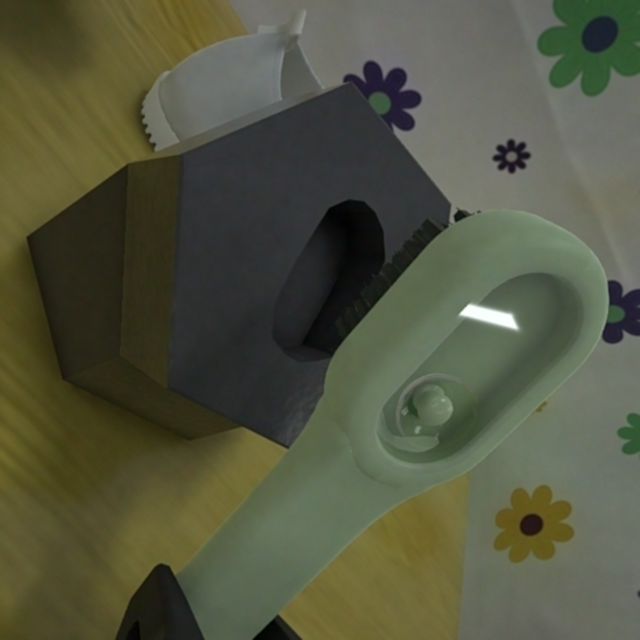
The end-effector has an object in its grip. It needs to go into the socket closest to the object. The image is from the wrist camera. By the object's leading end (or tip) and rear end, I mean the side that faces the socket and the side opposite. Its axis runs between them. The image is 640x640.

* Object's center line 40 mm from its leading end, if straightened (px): [554, 324]
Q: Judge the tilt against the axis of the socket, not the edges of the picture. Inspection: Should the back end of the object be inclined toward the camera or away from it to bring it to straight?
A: The back end should be inclined 24° away from the camera.
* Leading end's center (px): [415, 297]
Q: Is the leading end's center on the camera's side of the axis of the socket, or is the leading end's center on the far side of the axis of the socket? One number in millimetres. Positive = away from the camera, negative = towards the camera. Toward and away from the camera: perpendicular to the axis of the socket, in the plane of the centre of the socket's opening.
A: -3
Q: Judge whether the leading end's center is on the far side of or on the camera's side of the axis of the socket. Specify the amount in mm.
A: Camera's side, 3 mm
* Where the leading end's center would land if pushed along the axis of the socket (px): [326, 280]
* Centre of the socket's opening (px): [333, 281]
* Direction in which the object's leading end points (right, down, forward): [-0.15, -0.44, 0.89]
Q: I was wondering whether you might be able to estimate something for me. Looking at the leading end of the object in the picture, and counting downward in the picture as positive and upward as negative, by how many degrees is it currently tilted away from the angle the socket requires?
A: -20°
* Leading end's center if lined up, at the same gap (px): [422, 298]
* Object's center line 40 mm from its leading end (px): [474, 376]
